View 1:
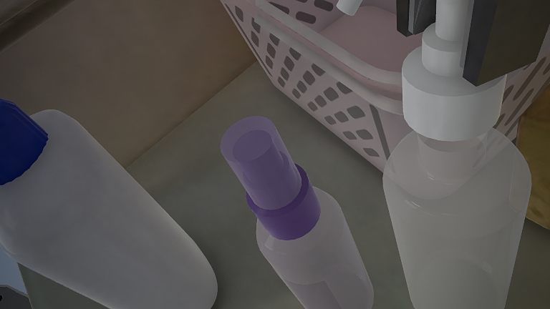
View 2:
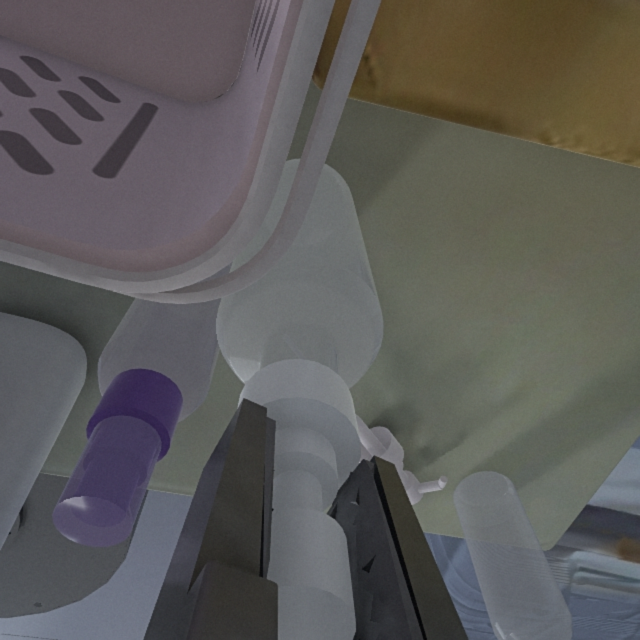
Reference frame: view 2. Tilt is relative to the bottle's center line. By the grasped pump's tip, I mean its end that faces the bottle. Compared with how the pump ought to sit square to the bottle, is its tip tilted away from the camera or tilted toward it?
Away from the camera
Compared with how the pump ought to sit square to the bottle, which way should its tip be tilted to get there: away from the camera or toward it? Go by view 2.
Toward it
